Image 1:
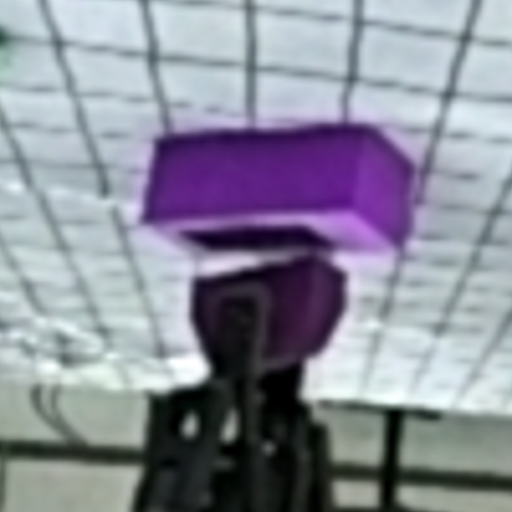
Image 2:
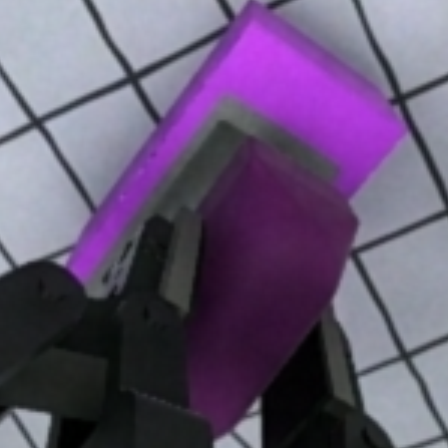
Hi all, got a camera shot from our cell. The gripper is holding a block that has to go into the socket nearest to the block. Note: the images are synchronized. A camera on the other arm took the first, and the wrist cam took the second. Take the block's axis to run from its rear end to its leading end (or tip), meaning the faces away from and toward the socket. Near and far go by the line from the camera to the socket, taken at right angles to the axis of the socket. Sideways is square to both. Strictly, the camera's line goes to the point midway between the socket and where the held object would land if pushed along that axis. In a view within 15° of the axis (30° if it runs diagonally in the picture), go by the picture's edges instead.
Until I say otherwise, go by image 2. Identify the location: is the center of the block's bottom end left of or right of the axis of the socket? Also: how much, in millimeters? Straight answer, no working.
right, 8.0 mm

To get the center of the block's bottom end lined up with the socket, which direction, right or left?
left
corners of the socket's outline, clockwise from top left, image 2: [222, 116], [318, 180], [189, 335], [98, 281]
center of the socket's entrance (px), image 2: [204, 232]
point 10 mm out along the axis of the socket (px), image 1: [251, 261]

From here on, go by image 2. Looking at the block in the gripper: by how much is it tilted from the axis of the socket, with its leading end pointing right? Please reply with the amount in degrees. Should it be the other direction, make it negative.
-4

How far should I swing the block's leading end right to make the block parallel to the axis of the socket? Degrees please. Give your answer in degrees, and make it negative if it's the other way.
4
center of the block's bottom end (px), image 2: [231, 255]
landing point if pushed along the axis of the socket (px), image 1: [273, 241]
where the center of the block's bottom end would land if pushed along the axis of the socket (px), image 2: [232, 227]

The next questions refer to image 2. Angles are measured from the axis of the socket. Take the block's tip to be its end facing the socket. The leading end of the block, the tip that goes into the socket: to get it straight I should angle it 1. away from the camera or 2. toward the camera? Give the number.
2

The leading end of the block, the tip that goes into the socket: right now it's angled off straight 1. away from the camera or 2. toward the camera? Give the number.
1
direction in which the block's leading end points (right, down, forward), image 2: [-0.06, -0.18, 0.98]
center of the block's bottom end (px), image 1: [268, 274]
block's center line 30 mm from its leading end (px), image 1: [267, 345]
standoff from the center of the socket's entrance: 14.3 mm
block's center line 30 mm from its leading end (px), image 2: [238, 322]
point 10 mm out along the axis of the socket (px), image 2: [202, 251]
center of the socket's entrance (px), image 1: [255, 238]

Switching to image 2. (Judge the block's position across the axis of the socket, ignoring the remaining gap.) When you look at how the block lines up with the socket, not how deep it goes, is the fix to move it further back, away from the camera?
Yes

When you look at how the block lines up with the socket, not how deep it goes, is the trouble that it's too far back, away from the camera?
No

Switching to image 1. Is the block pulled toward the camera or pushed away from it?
pushed

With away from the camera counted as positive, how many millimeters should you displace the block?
-1.7 mm
